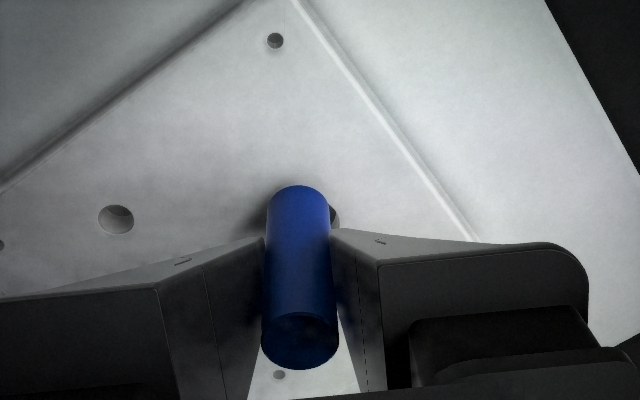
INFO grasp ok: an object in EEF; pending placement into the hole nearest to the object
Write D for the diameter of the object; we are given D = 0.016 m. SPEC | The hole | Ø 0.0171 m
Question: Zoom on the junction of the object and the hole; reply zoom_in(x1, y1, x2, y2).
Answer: zoom_in(160, 70, 490, 400)
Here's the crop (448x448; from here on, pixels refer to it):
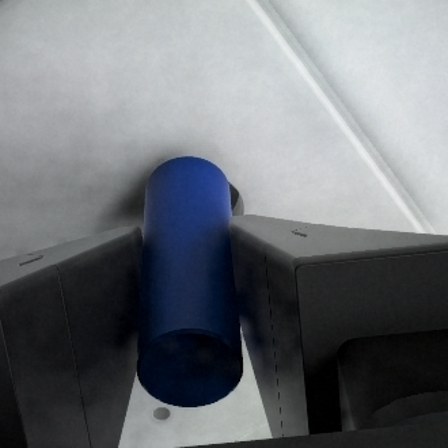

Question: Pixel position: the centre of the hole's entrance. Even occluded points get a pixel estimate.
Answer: (199, 212)

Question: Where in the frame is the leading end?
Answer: (187, 190)

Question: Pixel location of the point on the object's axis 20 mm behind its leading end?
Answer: (188, 254)

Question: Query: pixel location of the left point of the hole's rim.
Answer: (155, 217)

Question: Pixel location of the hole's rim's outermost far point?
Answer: (203, 248)

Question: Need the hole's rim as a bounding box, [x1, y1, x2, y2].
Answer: [156, 174, 243, 248]

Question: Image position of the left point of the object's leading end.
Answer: (145, 194)

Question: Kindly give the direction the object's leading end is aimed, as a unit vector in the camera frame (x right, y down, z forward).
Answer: [-0.03, -0.54, 0.84]

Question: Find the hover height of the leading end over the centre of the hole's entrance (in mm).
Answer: 2.3 mm

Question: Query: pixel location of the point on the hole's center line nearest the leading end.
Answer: (200, 218)

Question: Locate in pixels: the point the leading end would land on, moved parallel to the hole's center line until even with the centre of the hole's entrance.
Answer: (186, 184)

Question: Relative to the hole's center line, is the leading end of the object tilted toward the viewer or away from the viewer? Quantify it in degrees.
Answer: toward, 2 degrees

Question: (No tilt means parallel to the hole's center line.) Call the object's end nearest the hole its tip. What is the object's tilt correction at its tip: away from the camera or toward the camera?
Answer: The tip needs 2° away from the camera.

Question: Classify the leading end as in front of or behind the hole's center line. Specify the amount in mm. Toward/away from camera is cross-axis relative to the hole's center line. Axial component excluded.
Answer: in front, 6.5 mm

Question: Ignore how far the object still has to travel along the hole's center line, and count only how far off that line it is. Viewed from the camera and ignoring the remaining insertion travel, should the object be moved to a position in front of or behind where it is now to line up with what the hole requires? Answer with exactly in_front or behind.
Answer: behind

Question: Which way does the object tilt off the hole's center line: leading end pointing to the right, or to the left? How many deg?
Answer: right, 3 degrees

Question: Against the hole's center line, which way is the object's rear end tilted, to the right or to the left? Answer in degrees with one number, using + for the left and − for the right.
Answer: 3

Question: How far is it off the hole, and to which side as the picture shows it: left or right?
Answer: 1.7 mm to the left
